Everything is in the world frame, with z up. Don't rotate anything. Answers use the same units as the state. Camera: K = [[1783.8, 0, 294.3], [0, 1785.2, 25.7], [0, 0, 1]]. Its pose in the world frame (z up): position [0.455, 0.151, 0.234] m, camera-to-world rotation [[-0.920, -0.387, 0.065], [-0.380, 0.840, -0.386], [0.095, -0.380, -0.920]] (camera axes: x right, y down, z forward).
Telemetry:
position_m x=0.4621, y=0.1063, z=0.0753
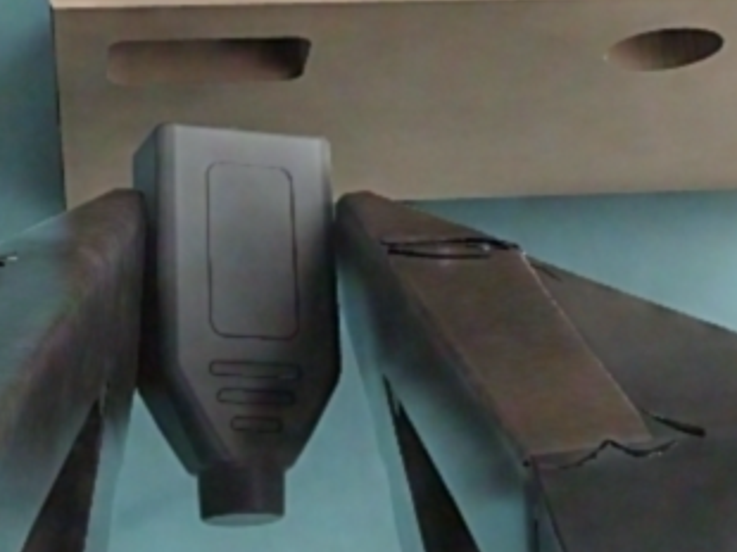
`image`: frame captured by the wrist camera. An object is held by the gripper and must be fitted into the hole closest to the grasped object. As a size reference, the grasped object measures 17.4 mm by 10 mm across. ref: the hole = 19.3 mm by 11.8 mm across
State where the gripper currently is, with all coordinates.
x=0.4621, y=0.1063, z=0.0753
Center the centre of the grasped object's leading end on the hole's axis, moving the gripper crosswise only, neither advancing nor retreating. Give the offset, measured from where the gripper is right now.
x=0.0016, y=0.0008, z=0.0004
